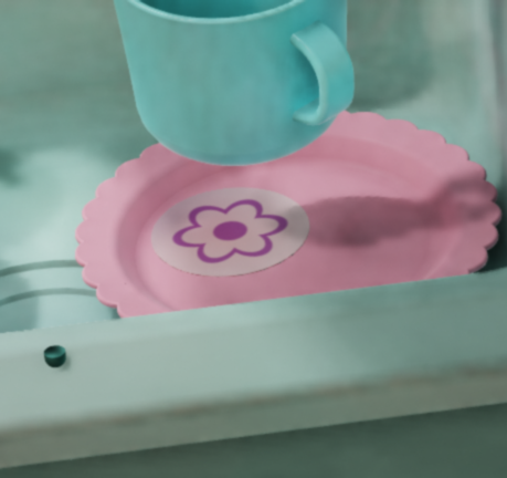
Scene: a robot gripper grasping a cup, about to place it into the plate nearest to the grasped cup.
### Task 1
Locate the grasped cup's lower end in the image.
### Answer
[243, 112]
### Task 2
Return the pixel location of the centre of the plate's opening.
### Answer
[277, 225]
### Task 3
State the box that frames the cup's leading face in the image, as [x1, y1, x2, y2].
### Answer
[151, 56, 335, 171]
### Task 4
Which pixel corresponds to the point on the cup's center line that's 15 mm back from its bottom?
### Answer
[237, 55]
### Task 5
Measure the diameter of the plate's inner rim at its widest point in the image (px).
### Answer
362 px
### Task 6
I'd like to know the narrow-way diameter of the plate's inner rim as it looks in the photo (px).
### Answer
196 px
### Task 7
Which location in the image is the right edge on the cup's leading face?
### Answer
[335, 103]
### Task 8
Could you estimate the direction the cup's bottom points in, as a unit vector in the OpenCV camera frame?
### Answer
[0.11, 0.76, 0.64]
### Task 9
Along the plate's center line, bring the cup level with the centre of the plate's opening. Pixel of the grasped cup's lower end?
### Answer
[252, 217]
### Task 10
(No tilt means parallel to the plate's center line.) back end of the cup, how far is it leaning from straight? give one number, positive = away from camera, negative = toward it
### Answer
-6°
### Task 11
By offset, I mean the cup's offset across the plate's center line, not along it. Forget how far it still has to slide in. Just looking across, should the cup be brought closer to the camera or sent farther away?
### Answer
closer
